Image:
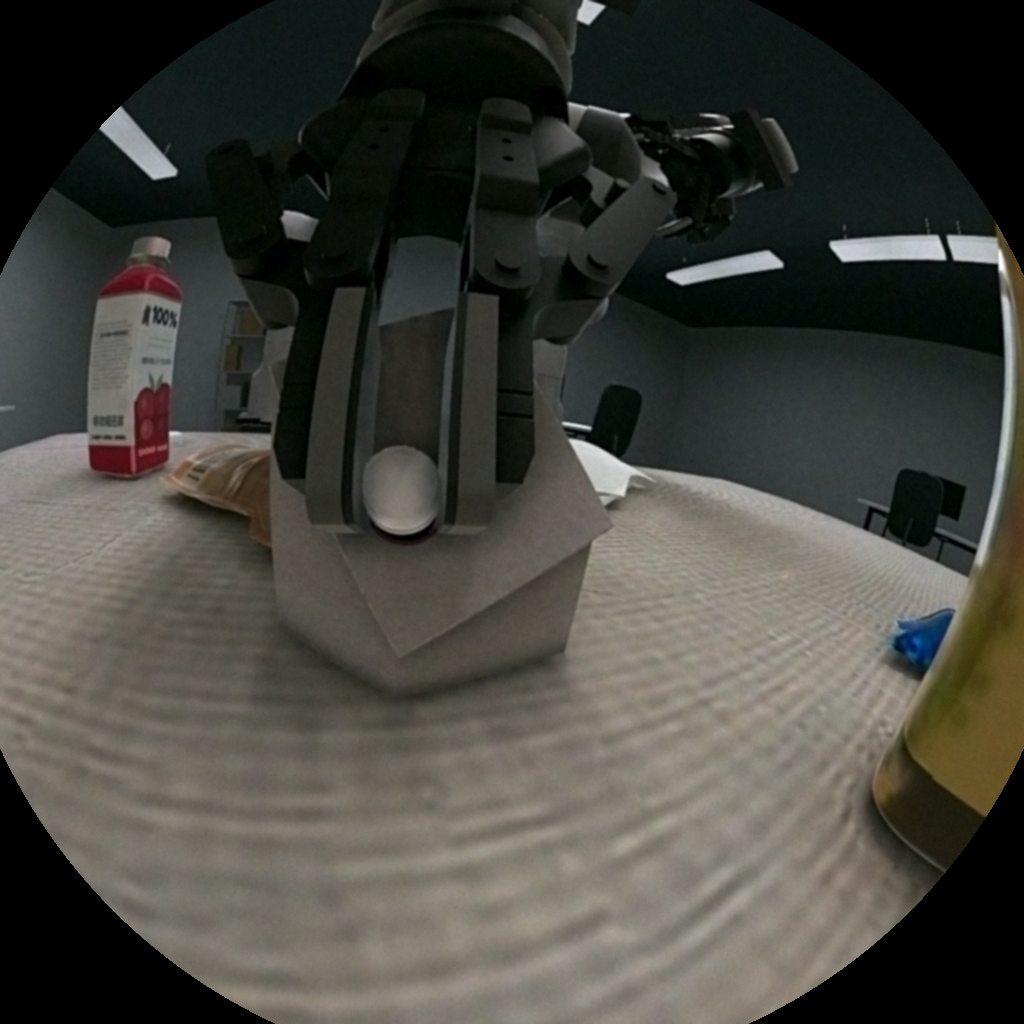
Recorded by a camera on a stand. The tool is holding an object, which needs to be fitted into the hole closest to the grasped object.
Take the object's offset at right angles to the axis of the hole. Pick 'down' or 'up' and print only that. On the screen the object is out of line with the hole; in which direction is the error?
down
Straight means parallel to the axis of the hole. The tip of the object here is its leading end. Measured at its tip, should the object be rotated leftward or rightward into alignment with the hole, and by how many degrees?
Leftward, 7°
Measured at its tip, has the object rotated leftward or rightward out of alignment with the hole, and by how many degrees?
Rightward, 7°
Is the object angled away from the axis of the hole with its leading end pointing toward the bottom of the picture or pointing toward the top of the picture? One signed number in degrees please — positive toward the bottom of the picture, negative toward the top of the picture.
-1
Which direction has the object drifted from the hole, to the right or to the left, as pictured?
It has drifted to the left.
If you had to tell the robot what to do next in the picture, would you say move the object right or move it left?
I'd say move it right.
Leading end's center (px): [402, 496]
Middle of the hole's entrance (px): [405, 505]
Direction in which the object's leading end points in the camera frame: [-0.24, 0.19, 0.95]
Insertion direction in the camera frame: [-0.36, 0.20, 0.91]
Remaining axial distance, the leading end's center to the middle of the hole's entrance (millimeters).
Unclear when looking along the axis: about 3 to 14 mm. A side view would help.
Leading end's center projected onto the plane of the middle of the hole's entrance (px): [397, 507]
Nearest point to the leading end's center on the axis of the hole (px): [411, 493]
